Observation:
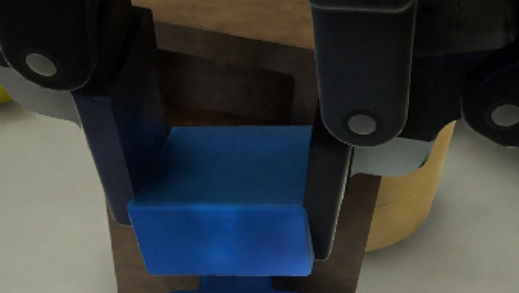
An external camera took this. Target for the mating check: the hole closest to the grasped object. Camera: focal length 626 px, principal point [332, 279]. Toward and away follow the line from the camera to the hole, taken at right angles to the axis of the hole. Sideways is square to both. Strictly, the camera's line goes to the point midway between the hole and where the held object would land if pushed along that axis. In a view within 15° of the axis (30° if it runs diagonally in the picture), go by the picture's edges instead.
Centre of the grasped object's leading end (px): [252, 158]
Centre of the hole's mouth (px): [210, 103]
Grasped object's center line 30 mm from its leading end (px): [222, 244]
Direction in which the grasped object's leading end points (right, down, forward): [0.09, -0.67, 0.73]
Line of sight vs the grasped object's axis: 34°
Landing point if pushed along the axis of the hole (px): [260, 136]

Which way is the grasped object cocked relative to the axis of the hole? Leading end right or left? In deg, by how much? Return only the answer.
Left, 1°

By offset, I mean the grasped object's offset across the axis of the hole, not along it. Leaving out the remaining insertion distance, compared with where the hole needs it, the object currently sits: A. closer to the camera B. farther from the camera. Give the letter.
B

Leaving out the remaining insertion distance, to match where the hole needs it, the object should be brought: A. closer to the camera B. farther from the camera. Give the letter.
A

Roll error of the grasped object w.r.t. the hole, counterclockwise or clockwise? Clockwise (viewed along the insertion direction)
Counterclockwise

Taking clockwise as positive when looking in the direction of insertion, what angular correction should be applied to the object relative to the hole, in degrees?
11°

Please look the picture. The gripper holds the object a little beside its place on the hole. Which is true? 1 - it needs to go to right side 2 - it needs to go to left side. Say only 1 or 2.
2

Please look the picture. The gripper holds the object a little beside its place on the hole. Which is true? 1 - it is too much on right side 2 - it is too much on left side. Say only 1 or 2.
1

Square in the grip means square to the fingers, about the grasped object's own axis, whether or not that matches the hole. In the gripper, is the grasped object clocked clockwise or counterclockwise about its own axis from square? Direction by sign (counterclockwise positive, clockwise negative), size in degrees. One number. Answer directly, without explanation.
+12
